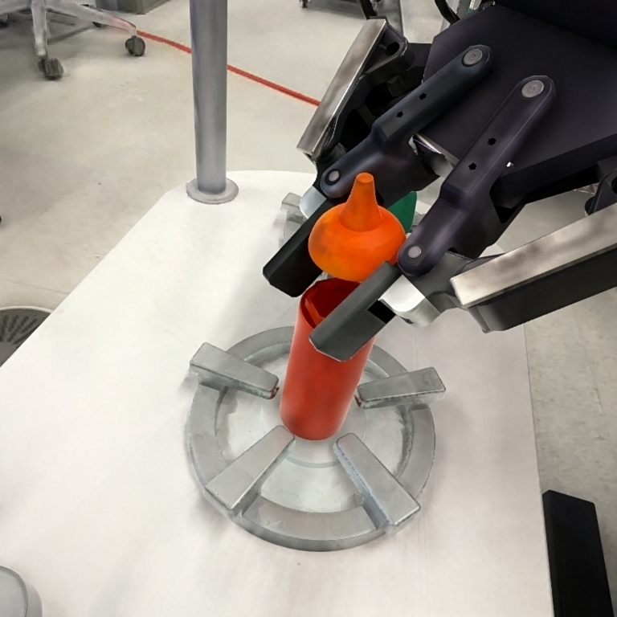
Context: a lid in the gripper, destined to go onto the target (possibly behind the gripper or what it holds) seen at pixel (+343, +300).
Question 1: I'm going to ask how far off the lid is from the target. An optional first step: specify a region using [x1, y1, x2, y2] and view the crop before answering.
[260, 150, 500, 390]
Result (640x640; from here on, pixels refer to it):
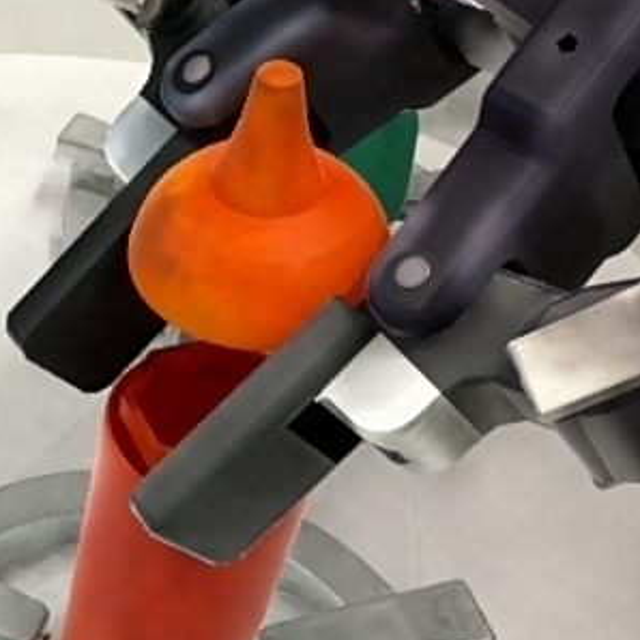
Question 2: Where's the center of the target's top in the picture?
(221, 402)
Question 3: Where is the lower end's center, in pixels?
(260, 258)
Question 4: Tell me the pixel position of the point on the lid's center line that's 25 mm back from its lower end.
(271, 97)
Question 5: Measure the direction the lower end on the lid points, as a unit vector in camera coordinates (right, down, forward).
[0.02, 0.66, 0.75]
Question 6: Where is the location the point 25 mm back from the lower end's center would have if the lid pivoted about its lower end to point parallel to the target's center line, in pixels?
(297, 90)
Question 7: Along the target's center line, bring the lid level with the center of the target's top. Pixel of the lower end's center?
(226, 410)
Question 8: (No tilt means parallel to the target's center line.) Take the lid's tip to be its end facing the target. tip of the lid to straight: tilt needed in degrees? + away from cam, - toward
-5°
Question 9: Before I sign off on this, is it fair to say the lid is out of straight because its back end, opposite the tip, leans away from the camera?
No
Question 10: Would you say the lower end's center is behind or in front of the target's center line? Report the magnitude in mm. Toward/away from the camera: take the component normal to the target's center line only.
in front, 1.5 mm
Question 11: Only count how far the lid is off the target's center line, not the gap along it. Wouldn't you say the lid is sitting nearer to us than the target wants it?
Yes
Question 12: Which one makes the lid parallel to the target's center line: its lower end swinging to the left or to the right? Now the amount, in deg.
left, 7 degrees
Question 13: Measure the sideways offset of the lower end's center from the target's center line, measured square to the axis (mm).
1.8 mm
